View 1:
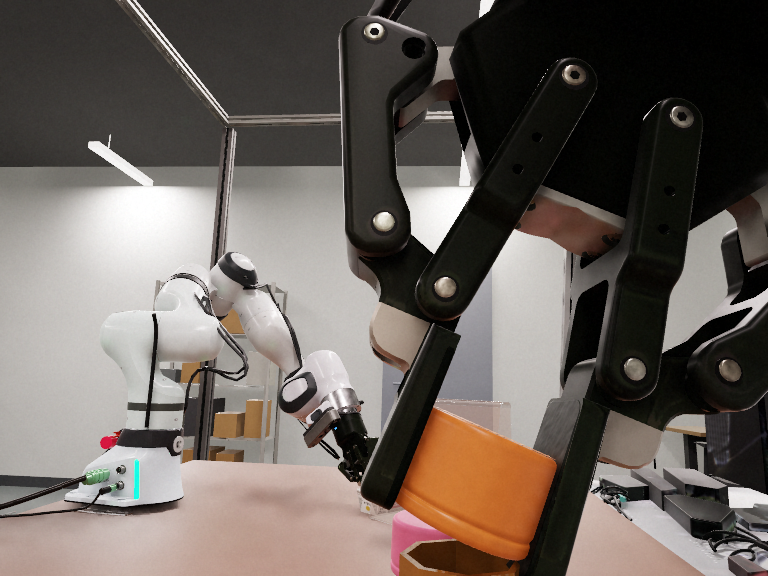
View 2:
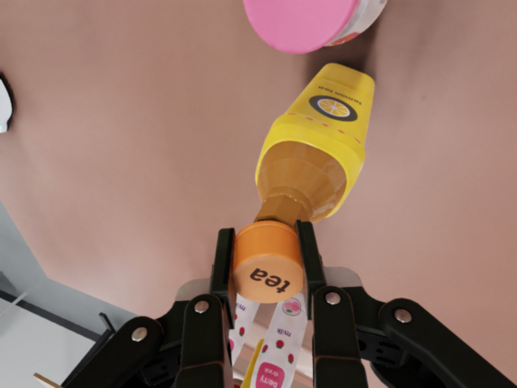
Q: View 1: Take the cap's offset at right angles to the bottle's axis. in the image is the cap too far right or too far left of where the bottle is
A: too far left

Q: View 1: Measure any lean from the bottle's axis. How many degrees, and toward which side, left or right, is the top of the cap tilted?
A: 22 degrees, right
